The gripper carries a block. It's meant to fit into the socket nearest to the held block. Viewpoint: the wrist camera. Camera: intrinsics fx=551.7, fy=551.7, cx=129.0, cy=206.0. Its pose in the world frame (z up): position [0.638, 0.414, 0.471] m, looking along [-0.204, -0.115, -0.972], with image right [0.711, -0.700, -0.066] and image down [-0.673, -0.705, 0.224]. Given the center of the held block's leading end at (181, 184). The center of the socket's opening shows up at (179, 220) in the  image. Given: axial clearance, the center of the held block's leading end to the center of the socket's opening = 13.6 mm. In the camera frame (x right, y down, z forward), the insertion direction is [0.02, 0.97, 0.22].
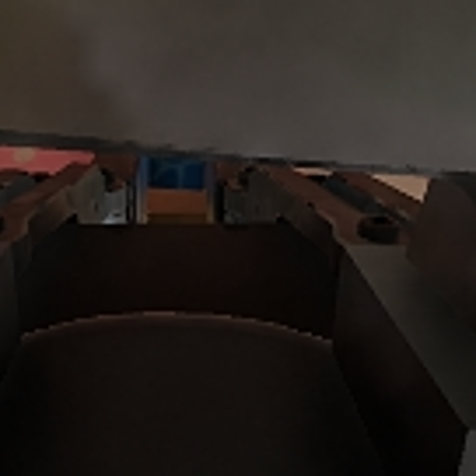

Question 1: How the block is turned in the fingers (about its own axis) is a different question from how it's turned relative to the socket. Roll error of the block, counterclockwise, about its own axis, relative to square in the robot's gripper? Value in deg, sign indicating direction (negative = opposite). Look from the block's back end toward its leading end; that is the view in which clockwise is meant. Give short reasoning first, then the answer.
Across its leading end, its midline runs from (152, 182) to (210, 186)
Square in the fingers, that would run from (150, 183) to (211, 184)
So it's rolled about 17° clockwise
Answer: -17

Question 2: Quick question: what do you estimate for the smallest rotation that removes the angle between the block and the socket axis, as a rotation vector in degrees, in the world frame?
[-1, 1, 0]

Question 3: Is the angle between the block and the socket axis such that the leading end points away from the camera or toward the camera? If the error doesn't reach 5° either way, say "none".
none

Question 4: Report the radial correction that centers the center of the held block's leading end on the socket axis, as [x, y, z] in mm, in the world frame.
[-0.3, 0.3, -4.4]

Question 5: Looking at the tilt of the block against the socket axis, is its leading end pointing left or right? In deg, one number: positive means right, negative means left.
0

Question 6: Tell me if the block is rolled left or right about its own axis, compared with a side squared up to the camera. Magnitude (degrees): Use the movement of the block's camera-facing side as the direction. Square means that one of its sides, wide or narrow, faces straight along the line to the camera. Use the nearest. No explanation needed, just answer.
left, 17°
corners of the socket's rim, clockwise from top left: (148, 212), (209, 212), (214, 229), (145, 228)
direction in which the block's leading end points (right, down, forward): [0.01, 0.97, 0.24]
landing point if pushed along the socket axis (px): (180, 223)
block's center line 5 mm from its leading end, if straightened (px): (181, 169)
